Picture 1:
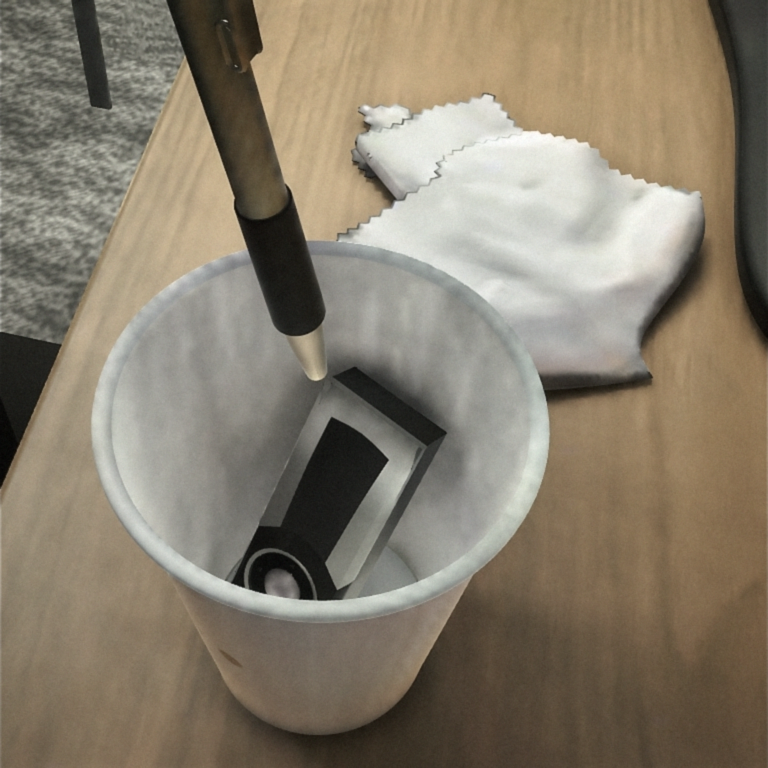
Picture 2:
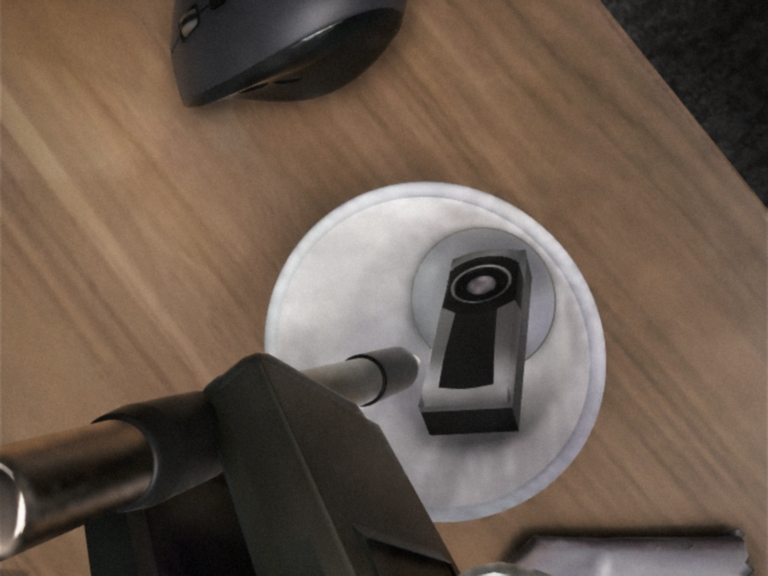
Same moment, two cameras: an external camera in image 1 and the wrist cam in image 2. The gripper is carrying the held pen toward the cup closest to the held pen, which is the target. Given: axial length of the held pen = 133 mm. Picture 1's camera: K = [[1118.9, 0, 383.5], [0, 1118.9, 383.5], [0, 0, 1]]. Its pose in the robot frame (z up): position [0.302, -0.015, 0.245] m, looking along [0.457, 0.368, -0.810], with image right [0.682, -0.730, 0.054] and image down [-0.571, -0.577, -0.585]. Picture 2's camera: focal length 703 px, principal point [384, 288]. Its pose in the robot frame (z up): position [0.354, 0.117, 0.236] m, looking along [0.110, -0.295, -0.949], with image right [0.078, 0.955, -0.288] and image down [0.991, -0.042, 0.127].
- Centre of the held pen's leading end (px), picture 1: [316, 371]
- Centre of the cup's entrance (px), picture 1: [322, 404]
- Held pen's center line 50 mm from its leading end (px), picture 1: [260, 192]
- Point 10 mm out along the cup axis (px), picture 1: [323, 374]
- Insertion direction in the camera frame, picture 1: [-0.05, 0.58, 0.81]
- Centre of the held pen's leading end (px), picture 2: [412, 363]
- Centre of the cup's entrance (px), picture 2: [422, 357]
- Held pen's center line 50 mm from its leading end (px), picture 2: [358, 381]
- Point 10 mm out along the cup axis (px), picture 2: [412, 367]
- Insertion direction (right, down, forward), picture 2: [0.29, -0.13, 0.95]
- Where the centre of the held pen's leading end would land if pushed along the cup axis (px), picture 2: [423, 353]
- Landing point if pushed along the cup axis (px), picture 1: [316, 406]
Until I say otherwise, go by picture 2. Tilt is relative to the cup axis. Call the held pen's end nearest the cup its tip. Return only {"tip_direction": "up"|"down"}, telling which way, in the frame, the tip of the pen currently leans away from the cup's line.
{"tip_direction": "down"}
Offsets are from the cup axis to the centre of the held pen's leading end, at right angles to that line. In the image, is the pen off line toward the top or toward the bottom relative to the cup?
Toward the top
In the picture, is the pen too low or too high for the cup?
It's too high in the picture.
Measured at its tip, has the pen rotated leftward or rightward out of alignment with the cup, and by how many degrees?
Leftward, 4°
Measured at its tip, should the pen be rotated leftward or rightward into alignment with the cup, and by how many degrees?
Rightward, 4°
